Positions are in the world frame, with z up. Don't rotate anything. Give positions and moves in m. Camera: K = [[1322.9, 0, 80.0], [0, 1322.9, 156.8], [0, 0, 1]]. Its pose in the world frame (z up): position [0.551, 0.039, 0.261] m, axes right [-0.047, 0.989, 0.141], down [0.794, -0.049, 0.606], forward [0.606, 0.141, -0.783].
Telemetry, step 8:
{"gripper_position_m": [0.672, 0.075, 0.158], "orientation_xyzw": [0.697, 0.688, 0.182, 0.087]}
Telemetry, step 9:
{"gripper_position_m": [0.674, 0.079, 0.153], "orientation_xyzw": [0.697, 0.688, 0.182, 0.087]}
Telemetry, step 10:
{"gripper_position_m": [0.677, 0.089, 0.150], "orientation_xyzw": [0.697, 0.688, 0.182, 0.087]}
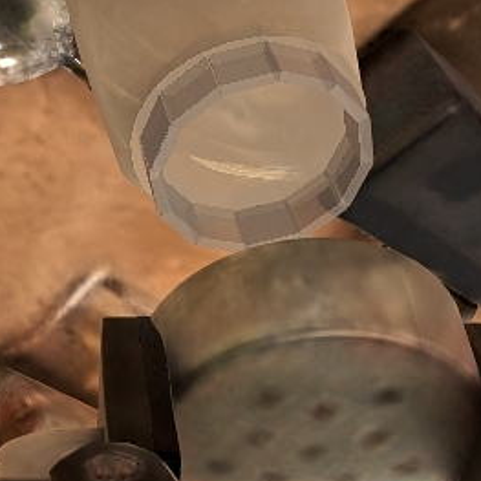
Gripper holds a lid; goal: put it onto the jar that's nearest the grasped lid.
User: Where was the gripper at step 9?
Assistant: [0.674, 0.079, 0.153]
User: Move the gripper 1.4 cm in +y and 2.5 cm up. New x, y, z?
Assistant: [0.677, 0.103, 0.175]
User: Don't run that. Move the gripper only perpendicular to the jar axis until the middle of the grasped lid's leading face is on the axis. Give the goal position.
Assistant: [0.679, 0.095, 0.150]
